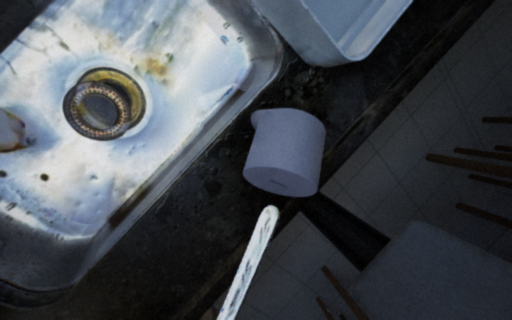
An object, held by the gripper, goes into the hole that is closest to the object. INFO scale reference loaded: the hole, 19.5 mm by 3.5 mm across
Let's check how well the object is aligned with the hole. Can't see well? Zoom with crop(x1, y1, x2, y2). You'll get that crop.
crop(210, 160, 350, 300)
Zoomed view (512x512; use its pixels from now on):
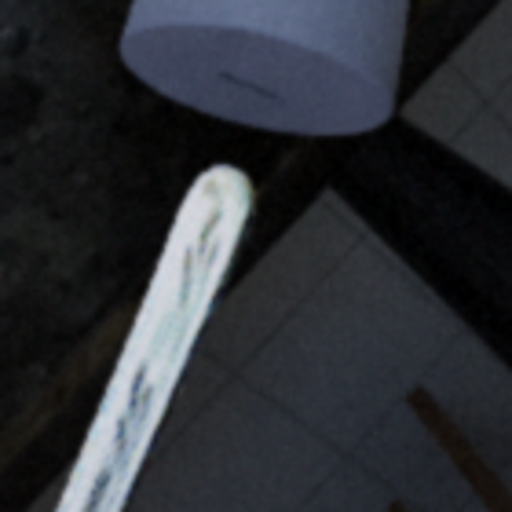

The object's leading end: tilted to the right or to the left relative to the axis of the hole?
right

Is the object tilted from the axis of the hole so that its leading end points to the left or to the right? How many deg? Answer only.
right, 10.6 degrees

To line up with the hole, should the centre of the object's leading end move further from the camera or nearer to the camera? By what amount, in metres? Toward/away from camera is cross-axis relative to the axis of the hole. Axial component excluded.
Can't tell exactly from this view: somewhere between 0.0100 m nearer and 0.0020 m further. I'd look again from closer, or from another side.

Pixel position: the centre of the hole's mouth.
(250, 86)

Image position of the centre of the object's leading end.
(238, 169)

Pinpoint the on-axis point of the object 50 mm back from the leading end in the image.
(145, 380)

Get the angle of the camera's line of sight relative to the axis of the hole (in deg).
70.8 degrees

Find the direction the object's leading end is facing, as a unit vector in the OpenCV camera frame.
[0.43, -0.82, 0.38]

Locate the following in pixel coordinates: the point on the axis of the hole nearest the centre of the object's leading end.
(232, 167)

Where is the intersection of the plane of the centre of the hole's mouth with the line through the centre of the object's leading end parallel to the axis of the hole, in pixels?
(256, 88)

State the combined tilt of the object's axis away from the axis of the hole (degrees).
10.6 degrees
